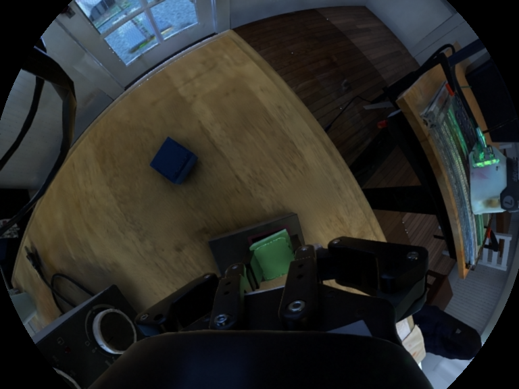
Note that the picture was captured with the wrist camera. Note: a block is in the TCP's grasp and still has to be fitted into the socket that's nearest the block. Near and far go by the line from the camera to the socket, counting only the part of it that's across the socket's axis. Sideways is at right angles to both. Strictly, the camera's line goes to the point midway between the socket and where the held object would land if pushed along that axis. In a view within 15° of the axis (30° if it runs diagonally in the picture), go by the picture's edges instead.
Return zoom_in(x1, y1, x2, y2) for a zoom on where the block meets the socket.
zoom_in(210, 190, 310, 290)
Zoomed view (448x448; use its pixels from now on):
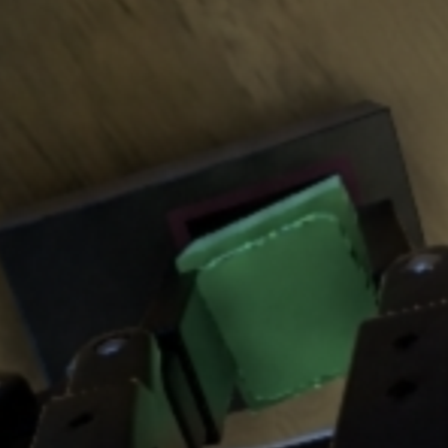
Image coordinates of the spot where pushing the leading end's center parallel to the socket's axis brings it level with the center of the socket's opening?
[293, 271]
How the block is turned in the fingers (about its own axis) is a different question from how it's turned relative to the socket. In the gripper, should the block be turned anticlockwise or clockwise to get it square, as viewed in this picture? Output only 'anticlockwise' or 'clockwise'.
clockwise
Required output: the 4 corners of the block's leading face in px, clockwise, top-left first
[192, 242], [338, 173], [406, 315], [260, 379]
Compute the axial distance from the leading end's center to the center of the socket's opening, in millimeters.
5.8 mm
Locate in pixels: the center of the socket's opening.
[284, 269]
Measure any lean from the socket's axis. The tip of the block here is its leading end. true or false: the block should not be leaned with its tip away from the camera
true
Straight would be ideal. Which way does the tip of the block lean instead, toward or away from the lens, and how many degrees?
Away from the lens, 12°
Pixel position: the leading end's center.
[299, 280]
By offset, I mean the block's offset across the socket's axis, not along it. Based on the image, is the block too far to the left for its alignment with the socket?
No
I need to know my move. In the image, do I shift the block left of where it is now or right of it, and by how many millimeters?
Left of it, 1.4 mm
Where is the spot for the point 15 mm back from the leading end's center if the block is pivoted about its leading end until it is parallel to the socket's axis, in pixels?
[315, 304]
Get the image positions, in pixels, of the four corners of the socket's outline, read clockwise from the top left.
[183, 221], [338, 170], [378, 312], [230, 363]
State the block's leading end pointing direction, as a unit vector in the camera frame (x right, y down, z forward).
[0.14, 0.09, 0.99]
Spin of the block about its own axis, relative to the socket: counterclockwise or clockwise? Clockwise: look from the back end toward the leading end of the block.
counterclockwise
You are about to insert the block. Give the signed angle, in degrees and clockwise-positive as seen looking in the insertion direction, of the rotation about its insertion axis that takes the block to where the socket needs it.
+9°
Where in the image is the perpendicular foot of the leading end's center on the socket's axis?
[289, 278]
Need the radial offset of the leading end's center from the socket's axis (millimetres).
1.9 mm
